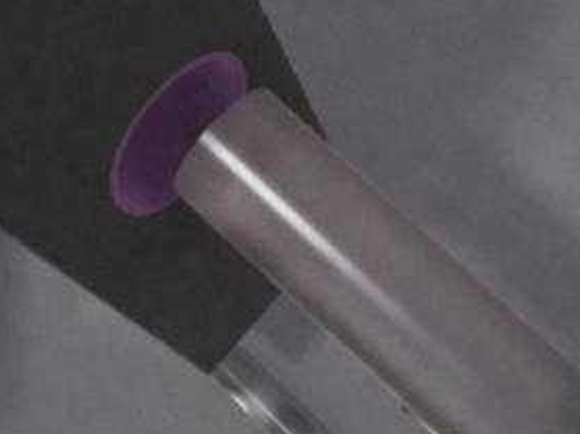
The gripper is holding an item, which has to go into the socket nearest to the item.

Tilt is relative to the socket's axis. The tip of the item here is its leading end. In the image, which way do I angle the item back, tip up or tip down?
Tip down

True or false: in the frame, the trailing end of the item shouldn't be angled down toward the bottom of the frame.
True

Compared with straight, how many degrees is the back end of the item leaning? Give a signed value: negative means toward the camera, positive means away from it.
+11°

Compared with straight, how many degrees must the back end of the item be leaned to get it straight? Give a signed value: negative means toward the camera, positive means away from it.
-11°

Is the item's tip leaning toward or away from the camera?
It's leaning toward the camera.

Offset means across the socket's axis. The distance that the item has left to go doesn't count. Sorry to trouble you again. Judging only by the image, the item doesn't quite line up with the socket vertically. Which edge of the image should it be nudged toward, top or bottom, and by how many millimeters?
Bottom, 3 mm

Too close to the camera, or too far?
Too far.

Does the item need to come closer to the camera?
Yes.
